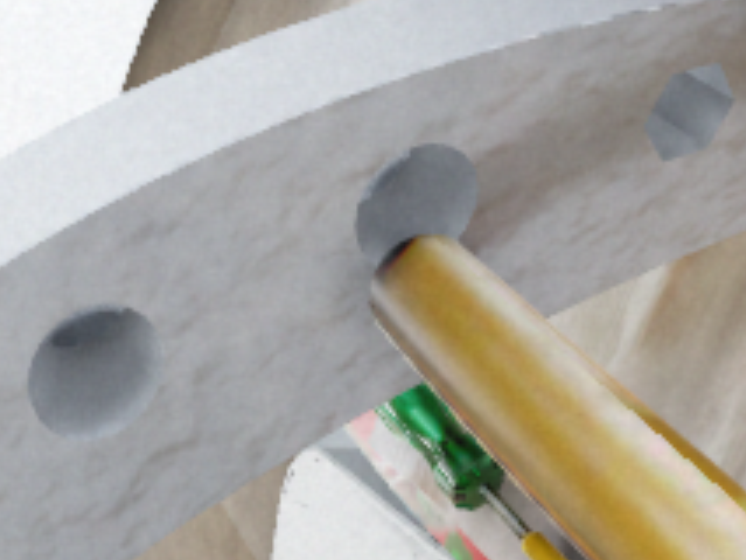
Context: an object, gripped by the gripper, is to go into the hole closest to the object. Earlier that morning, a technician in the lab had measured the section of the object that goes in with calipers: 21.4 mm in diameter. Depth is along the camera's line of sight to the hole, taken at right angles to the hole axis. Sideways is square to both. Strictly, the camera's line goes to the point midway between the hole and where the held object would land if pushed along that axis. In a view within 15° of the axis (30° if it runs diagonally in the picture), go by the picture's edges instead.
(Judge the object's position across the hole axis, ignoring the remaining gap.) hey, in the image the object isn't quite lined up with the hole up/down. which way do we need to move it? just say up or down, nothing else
up
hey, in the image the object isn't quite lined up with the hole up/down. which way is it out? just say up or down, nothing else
down
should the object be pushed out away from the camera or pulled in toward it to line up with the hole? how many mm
pulled in toward the camera, 5.4 mm
